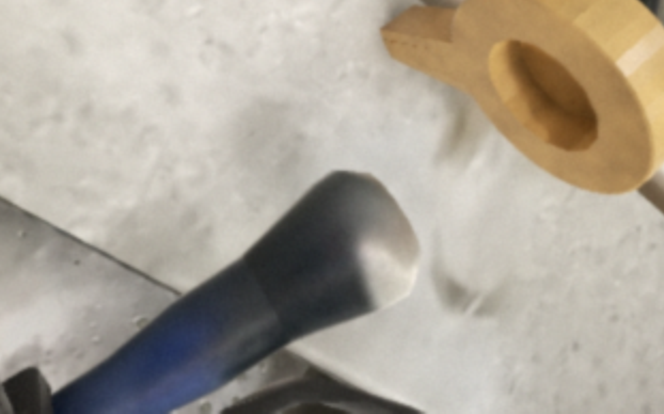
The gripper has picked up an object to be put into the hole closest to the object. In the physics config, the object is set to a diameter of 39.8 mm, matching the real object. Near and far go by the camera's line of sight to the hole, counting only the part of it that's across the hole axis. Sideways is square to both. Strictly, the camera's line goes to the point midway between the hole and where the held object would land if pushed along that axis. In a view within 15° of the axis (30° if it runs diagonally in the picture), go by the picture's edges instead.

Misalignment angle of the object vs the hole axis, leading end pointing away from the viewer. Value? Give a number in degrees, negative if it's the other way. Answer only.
-1
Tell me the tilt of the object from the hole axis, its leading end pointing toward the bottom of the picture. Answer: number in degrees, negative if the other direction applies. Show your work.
Leading end at (391, 217)
50 mm back along its center line: (236, 316)
If it were straight, that would be at (249, 336)
The difference has a component of 23.7 px toward the top of the picture
At about 3.91 px/mm, that's 23.7 / 3.91 = 6.1 mm
Its rear end leans asin(6.1 / 50) = 7° that way, so its leading end points toward the bottom of the picture
So: 7
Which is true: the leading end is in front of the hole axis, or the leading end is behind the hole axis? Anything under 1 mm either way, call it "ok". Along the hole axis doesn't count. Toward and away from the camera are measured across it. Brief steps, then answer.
Leading end at (391, 217), hole at (539, 96)
Gap along the axis ≈ 57.8 mm
Pushed straight in, it lands at (530, 100)
Its miss has a component of 9.8 px away from the viewer
Scale that way ≈ 1.69 px/mm
Offset = 9.8 / 1.69 = 5.8 mm
So: Behind
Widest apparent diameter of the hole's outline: 139 px
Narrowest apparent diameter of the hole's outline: 70 px
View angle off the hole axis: 60 degrees
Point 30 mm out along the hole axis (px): (468, 156)
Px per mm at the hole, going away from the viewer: 1.7
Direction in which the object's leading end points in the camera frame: [0.85, -0.47, 0.25]
